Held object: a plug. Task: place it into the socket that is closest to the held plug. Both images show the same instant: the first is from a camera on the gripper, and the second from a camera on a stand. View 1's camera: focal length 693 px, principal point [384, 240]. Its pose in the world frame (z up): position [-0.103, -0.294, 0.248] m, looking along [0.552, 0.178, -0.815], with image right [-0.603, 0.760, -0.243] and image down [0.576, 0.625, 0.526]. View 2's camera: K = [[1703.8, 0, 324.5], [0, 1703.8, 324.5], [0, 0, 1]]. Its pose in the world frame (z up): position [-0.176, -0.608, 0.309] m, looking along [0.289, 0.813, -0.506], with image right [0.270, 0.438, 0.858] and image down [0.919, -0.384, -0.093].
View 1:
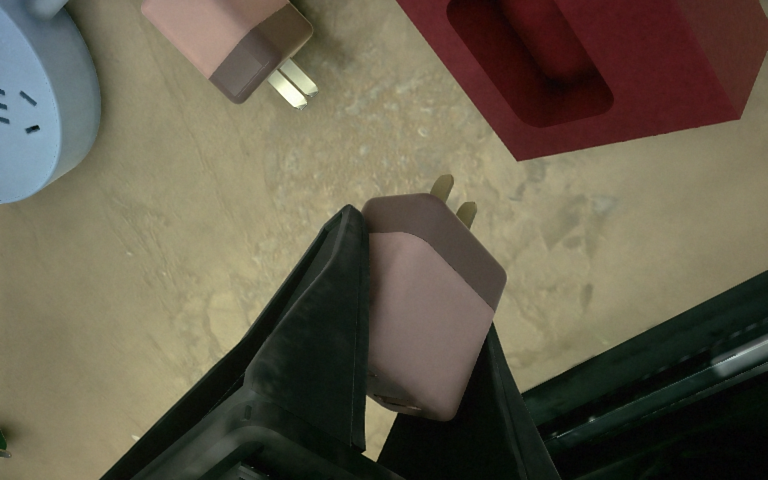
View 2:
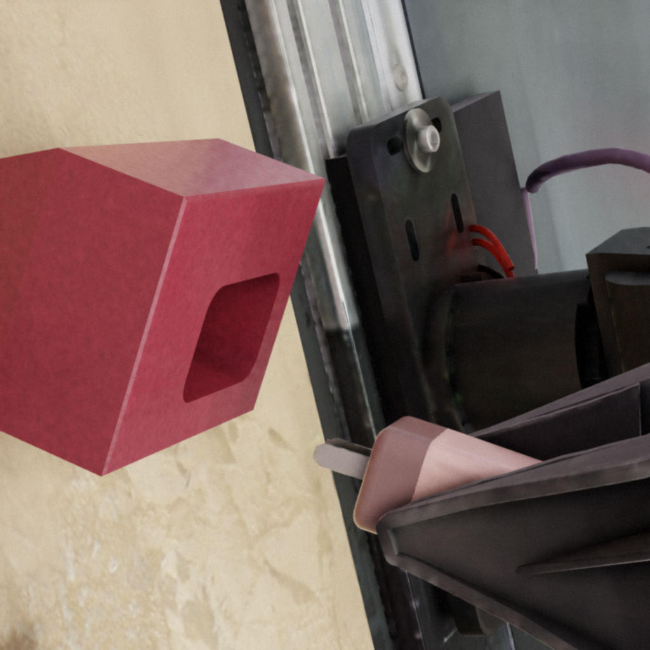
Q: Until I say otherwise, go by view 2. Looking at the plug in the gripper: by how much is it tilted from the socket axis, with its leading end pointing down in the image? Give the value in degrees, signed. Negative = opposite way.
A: 5

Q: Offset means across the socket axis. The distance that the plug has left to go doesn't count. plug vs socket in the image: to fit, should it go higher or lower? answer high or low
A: high

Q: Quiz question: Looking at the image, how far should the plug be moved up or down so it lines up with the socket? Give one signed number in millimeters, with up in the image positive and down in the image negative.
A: +18 mm

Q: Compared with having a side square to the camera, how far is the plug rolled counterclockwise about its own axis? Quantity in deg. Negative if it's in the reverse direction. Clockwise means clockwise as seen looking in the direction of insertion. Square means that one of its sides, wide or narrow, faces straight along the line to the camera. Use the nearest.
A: 10

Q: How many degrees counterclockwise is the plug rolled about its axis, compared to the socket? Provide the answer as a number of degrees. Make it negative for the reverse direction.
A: -7

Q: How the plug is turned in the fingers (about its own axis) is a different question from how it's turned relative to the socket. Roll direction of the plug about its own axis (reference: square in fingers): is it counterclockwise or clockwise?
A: clockwise

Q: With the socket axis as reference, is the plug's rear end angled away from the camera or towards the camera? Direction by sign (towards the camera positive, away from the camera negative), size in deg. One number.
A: -6

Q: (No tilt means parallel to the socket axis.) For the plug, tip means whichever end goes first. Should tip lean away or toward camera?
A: away

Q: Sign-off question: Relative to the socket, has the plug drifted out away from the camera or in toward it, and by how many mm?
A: Out away from the camera, 26 mm

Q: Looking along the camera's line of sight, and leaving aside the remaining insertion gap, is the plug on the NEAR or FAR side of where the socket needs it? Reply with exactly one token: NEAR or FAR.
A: FAR
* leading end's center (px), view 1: [459, 189]
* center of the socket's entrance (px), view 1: [528, 56]
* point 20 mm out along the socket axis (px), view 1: [496, 107]
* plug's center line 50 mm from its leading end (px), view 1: [393, 344]
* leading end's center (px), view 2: [319, 448]
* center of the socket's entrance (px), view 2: [233, 335]
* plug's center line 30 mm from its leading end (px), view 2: [426, 483]
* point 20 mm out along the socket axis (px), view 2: [301, 364]
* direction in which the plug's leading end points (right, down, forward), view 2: [-0.94, -0.30, 0.18]
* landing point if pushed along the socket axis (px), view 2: [235, 412]
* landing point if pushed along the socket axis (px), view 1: [497, 128]
